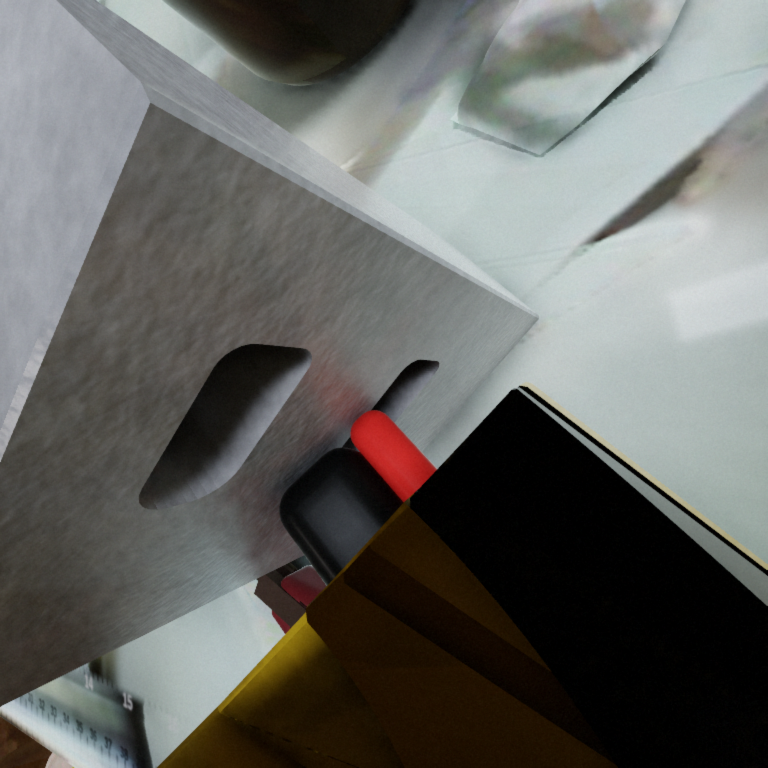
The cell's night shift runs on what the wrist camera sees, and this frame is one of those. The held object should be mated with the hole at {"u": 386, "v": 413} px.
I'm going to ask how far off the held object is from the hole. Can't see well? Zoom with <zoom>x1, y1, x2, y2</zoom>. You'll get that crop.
<zoom>170, 200, 560, 590</zoom>
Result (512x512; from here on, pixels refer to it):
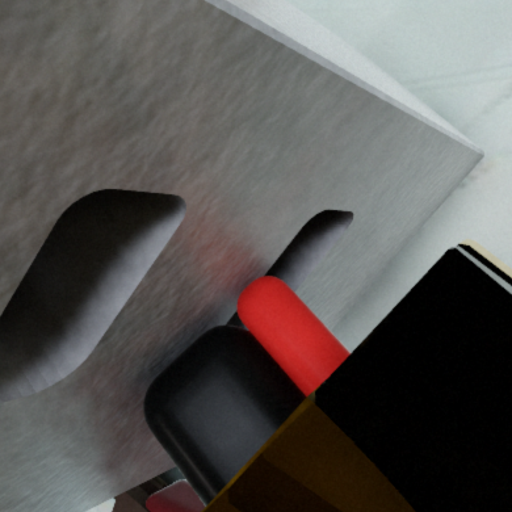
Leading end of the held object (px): [208, 334]
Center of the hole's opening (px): [284, 279]
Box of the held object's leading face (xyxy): [135, 267, 279, 395]
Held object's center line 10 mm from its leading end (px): [269, 407]
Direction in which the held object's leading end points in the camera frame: [-0.65, -0.68, 0.35]
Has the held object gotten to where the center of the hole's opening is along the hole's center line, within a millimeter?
Yes
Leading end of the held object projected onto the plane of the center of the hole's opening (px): [206, 330]
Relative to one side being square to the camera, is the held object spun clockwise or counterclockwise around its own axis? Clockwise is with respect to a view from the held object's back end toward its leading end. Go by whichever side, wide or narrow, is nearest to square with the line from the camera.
Counterclockwise
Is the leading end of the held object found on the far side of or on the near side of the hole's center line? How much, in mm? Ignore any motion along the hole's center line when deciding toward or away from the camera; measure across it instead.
Near side, 4.4 mm
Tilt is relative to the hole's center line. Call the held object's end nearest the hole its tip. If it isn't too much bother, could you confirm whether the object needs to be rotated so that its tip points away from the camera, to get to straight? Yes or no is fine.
Yes
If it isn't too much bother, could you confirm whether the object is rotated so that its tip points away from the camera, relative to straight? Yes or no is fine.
No
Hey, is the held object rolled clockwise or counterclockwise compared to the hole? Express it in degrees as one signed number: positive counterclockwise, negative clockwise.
-24
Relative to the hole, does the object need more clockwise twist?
No.
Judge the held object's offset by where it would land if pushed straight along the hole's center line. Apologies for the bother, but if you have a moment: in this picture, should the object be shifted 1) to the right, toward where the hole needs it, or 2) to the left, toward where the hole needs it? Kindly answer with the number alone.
1
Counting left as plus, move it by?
-10.1 mm
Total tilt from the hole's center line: 2 degrees
